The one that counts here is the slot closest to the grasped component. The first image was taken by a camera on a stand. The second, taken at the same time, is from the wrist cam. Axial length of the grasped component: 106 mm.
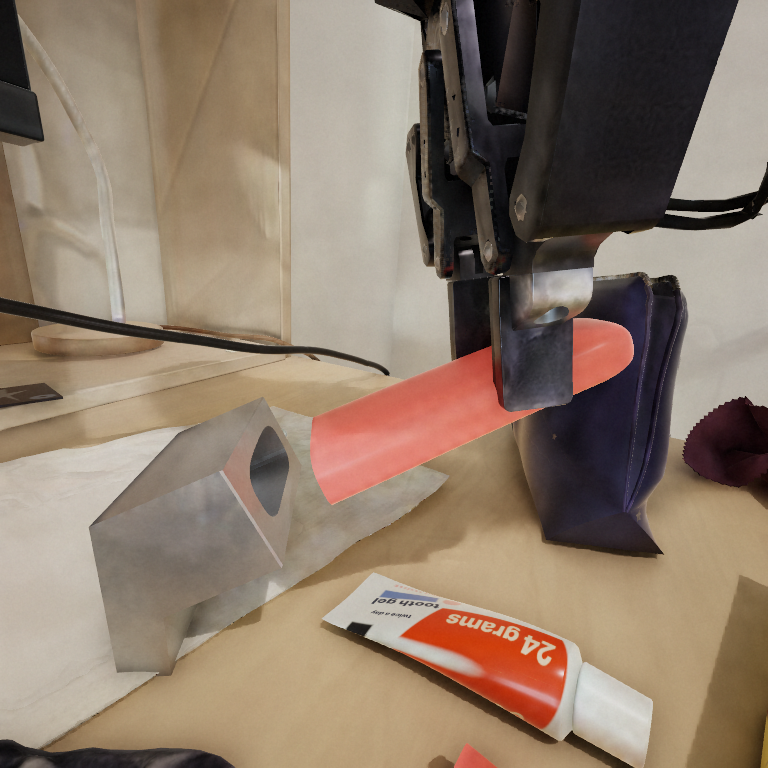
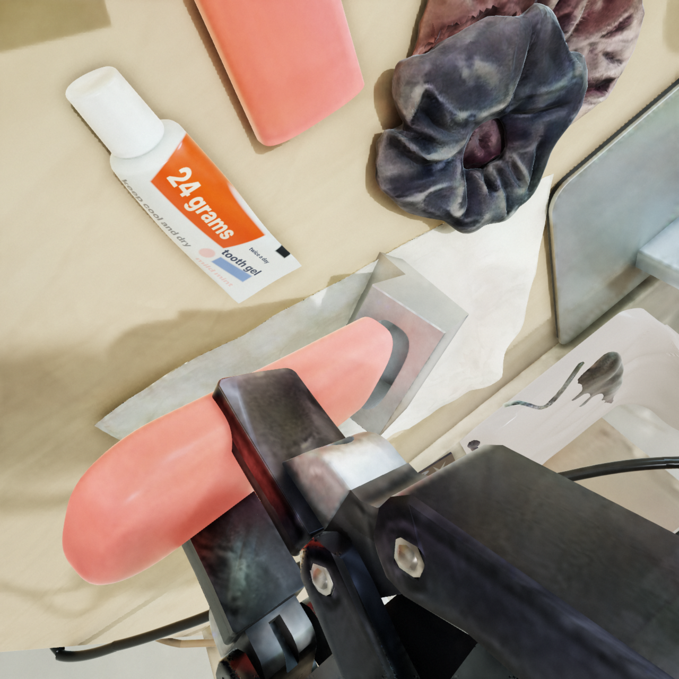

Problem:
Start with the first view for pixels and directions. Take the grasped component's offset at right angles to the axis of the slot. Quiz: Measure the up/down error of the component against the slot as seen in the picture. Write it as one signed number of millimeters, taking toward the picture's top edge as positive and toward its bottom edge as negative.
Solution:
-3.7 mm

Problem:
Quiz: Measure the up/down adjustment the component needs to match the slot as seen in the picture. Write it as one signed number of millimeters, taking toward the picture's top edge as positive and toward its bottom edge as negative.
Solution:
+3.7 mm

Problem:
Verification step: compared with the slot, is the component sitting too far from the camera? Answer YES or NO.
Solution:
NO

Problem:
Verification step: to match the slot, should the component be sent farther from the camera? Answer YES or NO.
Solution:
YES

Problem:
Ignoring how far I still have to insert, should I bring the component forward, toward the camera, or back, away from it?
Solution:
I should bring it back.
